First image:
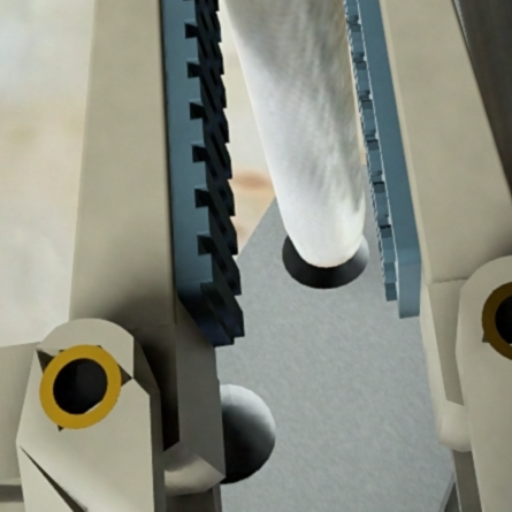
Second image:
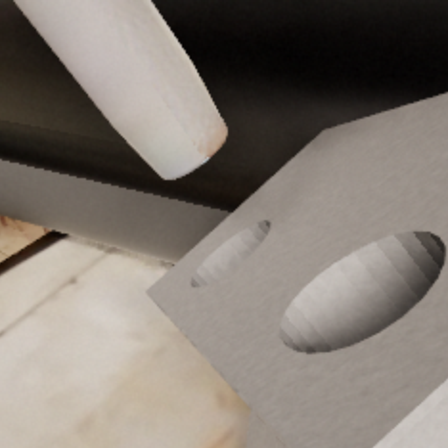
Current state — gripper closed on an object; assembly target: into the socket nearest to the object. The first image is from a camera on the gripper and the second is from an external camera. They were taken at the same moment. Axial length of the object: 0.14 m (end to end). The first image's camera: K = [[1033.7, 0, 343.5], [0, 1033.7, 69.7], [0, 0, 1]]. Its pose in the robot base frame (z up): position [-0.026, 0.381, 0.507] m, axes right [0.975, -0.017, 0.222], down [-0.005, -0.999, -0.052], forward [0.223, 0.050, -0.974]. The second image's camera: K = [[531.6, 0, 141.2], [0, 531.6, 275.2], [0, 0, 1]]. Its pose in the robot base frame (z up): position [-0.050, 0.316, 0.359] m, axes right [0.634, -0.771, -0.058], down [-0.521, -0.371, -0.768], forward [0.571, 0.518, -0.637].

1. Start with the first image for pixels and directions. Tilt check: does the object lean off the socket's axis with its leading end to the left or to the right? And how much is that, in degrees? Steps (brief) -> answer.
Leading end at (327, 236)
50 mm back along its center line: (298, 85)
If it were straight, that would be at (327, 36)
The difference has a component of 28.9 px to the left
At about 6.75 px/mm, that's 28.9 / 6.75 = 4.3 mm
Its rear end leans asin(4.3 / 50) = 5° that way, so its leading end points to the right
Final answer: Right, 5°

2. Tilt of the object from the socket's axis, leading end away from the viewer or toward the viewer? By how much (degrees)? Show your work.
If it were straight, the object would be seen about 37° from end-on
It's seen about 26° from end-on
Its rear end leans 37 - 26 = 11° toward the viewer, so its leading end points away from the viewer
Final answer: Away, 11°

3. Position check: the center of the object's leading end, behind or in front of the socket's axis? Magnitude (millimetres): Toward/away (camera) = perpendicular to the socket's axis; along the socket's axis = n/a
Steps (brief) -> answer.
The first image: leading end at (327, 236), socket at (324, 250)
The second image: leading end at (196, 158), socket at (228, 255)
Let g be the gap along the axis, d the offset away from the first image's camera, and s the offset to the right in the first image
s ≈ 0.7 mm
In the first image it looks 2.5 mm out along the axis: 0.59 g + 0.81 d = 2.5
In the second image it looks 15.0 mm out along the axis: 0.97 g + 0.22 d + 0.15 s = 15.0
Solving: g = 17.6 mm, d = -9.7 mm
Final answer: In front, 9.7 mm
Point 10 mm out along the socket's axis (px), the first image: (324, 220)
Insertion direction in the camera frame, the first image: [-0.01, 0.72, 0.70]
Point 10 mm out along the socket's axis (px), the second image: (192, 213)
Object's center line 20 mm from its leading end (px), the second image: (116, 51)
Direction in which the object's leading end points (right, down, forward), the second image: [0.61, 0.69, 0.38]
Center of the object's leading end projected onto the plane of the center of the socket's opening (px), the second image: (264, 241)
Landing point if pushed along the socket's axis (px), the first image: (327, 290)
